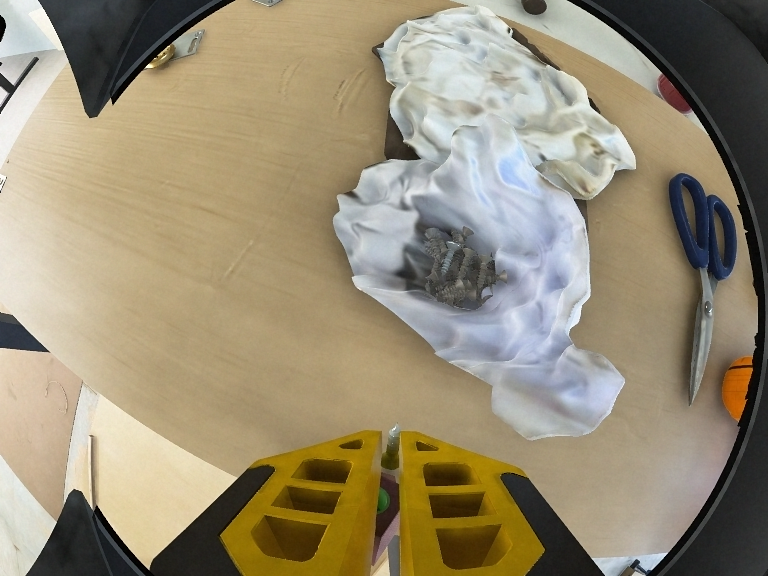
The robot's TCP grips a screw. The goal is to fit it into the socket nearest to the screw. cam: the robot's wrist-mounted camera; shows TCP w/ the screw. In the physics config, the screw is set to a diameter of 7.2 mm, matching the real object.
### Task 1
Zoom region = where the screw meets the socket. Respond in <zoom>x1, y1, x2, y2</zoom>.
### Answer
<zoom>280, 370, 440, 530</zoom>
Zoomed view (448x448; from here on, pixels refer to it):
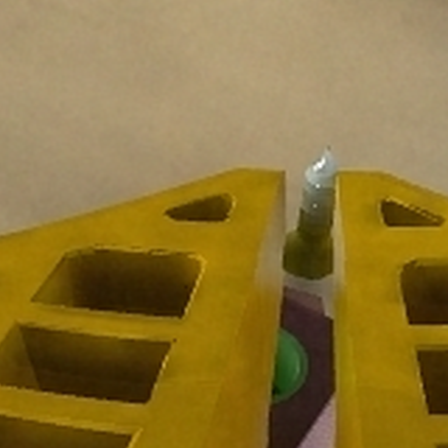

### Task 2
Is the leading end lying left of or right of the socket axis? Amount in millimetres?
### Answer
Right, 3.9 mm

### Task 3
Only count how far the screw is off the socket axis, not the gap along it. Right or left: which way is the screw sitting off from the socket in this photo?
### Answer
right

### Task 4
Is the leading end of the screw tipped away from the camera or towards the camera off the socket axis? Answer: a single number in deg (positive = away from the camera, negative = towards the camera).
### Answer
1.0

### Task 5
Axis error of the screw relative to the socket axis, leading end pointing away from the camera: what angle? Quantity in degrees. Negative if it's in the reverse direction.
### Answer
1.0

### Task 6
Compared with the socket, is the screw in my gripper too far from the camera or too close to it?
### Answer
It's too far from the camera.

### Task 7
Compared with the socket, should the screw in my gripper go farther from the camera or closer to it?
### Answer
It should go closer to the camera.
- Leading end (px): (308, 259)
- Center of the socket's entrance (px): (251, 361)
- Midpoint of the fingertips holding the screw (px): (310, 208)
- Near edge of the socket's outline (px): (243, 397)
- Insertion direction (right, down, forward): [-0.13, 0.94, 0.30]
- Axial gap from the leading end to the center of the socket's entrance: 16.0 mm
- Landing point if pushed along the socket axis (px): (289, 348)
